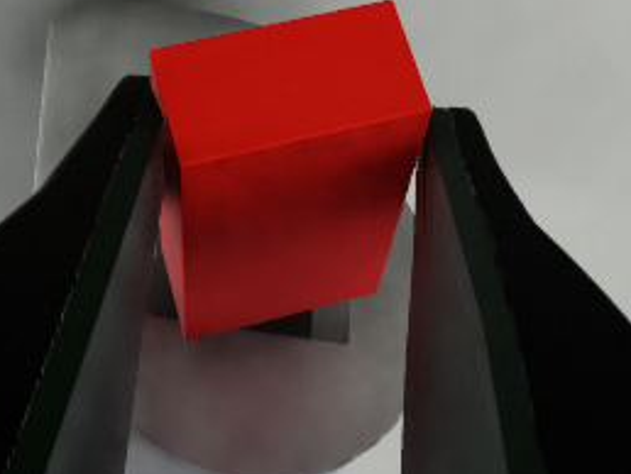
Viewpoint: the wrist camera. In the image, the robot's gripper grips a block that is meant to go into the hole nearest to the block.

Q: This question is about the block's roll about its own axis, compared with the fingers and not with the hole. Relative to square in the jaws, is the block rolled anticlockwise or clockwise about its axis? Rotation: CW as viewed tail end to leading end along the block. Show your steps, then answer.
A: Across its leading end, its midline runs from (172, 293) to (363, 246)
Square in the fingers, that would run from (170, 260) to (367, 278)
So it's rolled about 20° anticlockwise
So: Anticlockwise
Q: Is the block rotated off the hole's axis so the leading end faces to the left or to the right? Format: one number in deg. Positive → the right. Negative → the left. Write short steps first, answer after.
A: Leading end at (269, 269)
50 mm back along its center line: (290, 80)
If it were straight, that would be at (424, 91)
The difference has a component of 129.3 px to the left
At about 9.84 px/mm, that's 129.3 / 9.84 = 13.1 mm
Its tail end leans asin(13.1 / 50) = 15° that way, so its leading end points to the right
So: 15
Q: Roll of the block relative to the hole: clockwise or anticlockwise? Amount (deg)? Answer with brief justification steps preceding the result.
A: Across its leading end, its midline runs from (172, 293) to (363, 246)
Matched to the hole, that would run from (170, 264) to (367, 275)
So it's rolled about 18° anticlockwise
So: 18° anticlockwise
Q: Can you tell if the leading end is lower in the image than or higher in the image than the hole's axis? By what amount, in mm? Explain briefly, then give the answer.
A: Leading end at (269, 269), hole at (254, 276)
Gap along the axis ≈ 4.5 mm
Pushed straight in, it lands at (258, 281)
Its miss has a component of 4.5 px toward the bottom of the picture
Scale that way ≈ 7.37 px/mm
Offset = 4.5 / 7.37 = 0.6 mm
So: 0.6 mm lower
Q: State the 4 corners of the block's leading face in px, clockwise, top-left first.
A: (160, 246), (348, 200), (378, 293), (185, 343)
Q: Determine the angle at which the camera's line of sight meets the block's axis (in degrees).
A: 21
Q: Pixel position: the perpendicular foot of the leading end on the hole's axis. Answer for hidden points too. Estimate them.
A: (265, 264)
